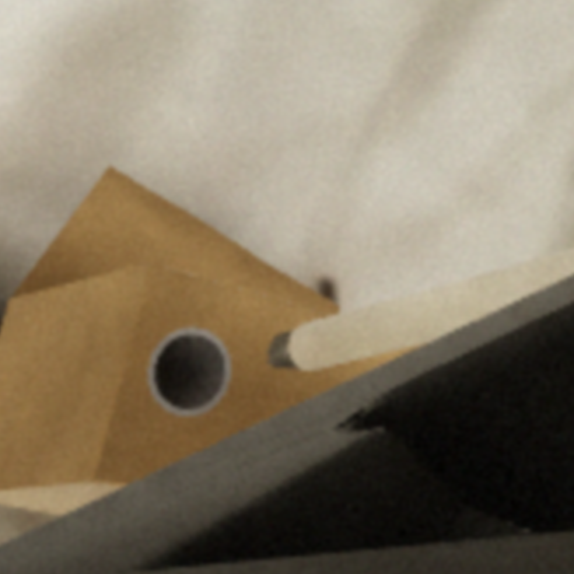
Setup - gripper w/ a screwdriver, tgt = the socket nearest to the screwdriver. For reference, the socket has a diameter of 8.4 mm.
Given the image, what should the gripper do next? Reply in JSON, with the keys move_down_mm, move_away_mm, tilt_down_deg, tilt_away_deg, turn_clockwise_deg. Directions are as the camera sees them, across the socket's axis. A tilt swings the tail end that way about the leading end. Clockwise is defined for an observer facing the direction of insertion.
{"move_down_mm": 0.1, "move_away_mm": 3.4, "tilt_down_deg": 3, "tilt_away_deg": 0, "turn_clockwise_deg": 0}
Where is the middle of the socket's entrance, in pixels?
(190, 371)
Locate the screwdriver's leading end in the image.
(272, 356)
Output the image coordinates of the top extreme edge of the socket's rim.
(186, 333)
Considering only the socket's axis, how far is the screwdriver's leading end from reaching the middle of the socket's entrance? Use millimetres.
23 mm
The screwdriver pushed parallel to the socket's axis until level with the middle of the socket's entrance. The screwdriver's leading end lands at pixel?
(161, 375)
